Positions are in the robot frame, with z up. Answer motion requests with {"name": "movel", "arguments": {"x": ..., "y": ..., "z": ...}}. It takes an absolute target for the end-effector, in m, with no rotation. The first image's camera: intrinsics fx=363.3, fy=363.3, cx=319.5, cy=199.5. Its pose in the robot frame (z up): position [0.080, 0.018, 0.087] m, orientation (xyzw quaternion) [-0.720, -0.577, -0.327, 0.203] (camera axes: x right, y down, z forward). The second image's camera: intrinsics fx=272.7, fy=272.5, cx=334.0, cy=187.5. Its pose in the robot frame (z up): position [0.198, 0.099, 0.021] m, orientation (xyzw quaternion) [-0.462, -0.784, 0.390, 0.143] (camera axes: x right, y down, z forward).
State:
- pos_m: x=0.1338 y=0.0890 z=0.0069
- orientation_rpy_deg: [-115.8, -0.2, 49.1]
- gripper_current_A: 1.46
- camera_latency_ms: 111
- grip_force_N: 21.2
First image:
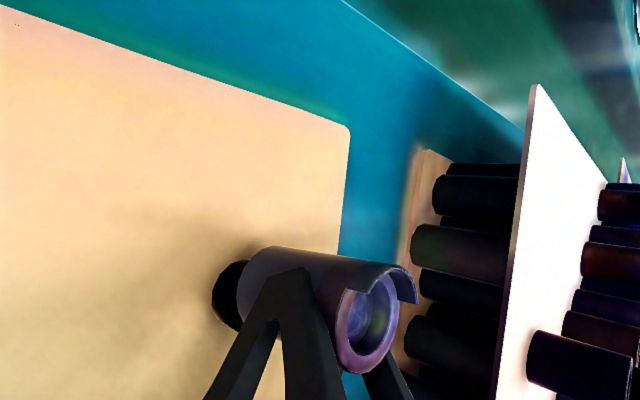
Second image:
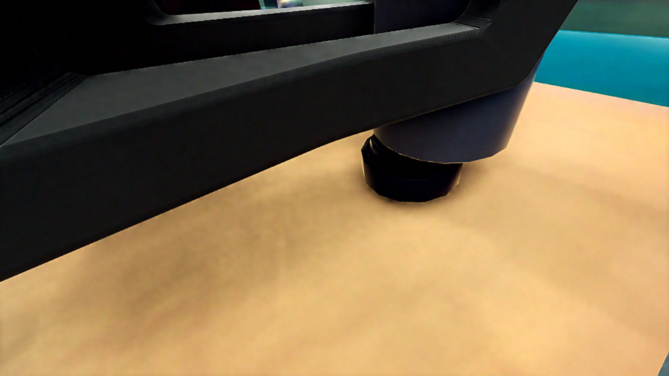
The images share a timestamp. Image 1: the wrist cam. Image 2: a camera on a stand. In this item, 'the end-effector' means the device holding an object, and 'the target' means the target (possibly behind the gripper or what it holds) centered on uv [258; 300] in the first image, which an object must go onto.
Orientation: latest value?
[-115.8, -0.2, 49.1]
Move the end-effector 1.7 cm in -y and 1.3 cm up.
{"name": "movel", "arguments": {"x": 0.1338, "y": 0.0720, "z": 0.0199}}
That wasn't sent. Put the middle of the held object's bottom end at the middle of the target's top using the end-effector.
{"name": "movel", "arguments": {"x": 0.1366, "y": 0.0839, "z": 0.0053}}
